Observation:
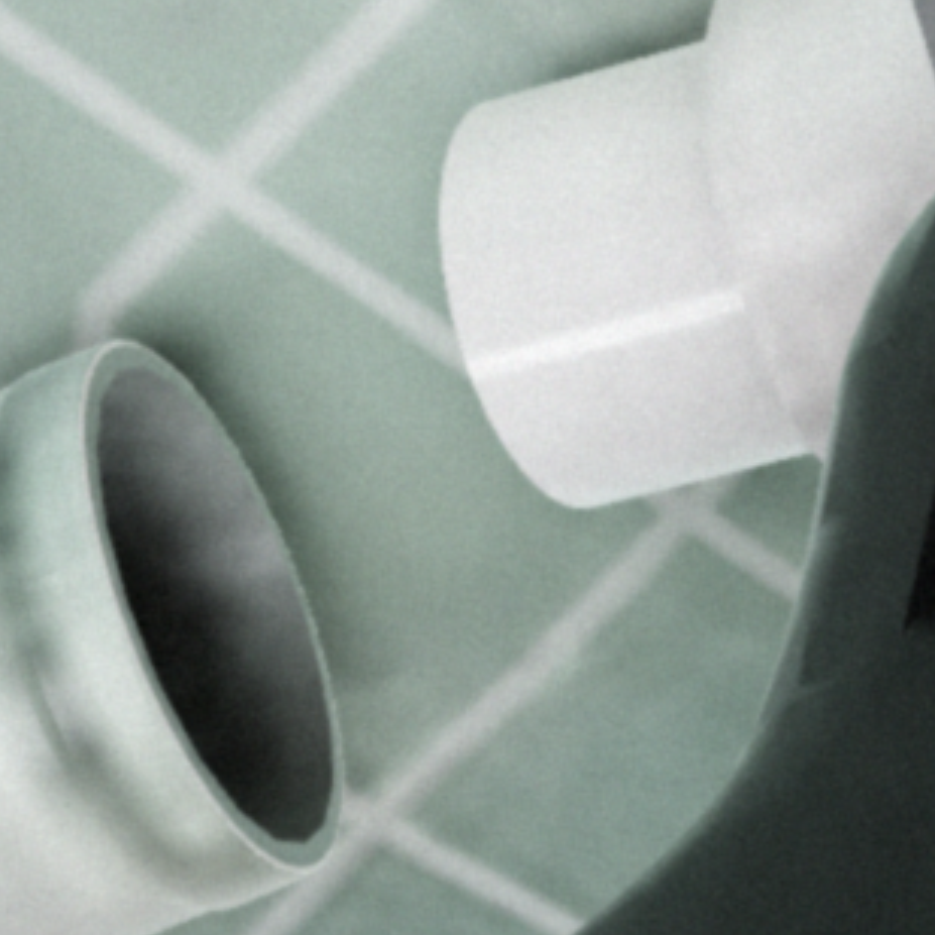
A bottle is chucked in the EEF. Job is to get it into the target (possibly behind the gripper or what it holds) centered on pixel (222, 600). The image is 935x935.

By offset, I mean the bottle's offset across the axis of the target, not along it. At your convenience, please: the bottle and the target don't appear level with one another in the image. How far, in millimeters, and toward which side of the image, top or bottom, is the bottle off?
Toward the top, 10.7 mm
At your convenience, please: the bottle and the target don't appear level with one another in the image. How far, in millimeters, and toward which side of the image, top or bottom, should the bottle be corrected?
Toward the bottom, 10.7 mm
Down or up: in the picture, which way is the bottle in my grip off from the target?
up
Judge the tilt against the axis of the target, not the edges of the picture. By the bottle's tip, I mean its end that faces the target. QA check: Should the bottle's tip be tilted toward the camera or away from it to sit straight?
The tip should be tilted 16° toward the camera.
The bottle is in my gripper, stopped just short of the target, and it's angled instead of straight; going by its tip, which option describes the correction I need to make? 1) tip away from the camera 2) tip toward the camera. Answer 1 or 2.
2
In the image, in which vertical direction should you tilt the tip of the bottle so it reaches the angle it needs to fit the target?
Down
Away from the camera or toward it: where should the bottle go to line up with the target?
Toward it
